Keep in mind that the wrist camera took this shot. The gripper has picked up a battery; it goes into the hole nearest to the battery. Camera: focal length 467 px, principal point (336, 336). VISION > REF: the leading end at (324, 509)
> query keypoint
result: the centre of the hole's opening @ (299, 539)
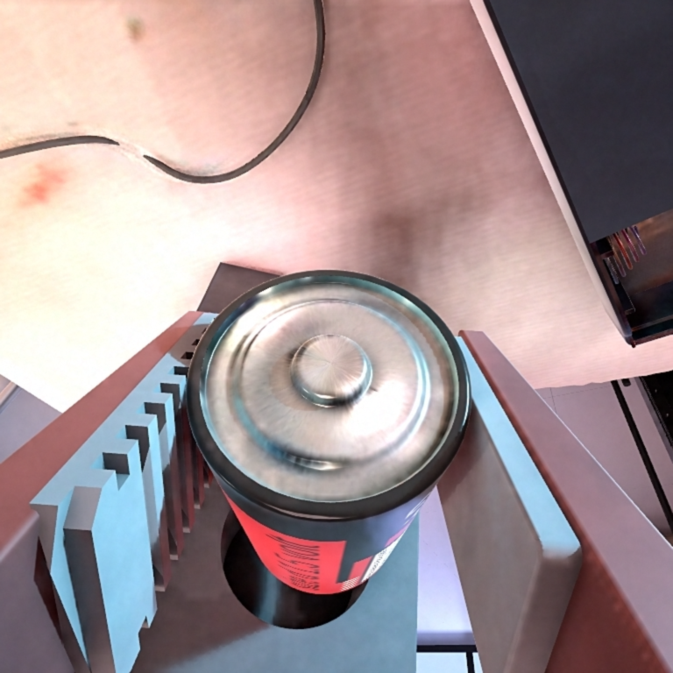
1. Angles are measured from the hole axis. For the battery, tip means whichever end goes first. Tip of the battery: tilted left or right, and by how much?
Right by 5°
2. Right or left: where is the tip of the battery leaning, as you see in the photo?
right
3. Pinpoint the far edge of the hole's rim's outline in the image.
(325, 472)
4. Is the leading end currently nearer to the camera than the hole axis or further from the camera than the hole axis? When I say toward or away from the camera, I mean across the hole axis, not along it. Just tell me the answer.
Further
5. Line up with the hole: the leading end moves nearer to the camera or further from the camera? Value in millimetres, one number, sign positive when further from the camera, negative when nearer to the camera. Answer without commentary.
-6.0
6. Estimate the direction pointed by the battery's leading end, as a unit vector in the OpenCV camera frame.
[-0.03, 0.57, 0.82]
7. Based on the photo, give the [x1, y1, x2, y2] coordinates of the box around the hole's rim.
[220, 467, 374, 629]
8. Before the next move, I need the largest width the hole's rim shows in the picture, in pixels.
162
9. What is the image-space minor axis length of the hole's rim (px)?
153
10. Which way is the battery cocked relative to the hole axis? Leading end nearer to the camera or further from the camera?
Further
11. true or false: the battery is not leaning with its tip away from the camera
false
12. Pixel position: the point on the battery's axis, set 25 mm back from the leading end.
(325, 470)
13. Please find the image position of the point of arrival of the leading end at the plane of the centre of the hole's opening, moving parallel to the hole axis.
(321, 517)
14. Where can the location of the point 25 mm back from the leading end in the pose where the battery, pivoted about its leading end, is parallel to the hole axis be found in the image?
(345, 455)
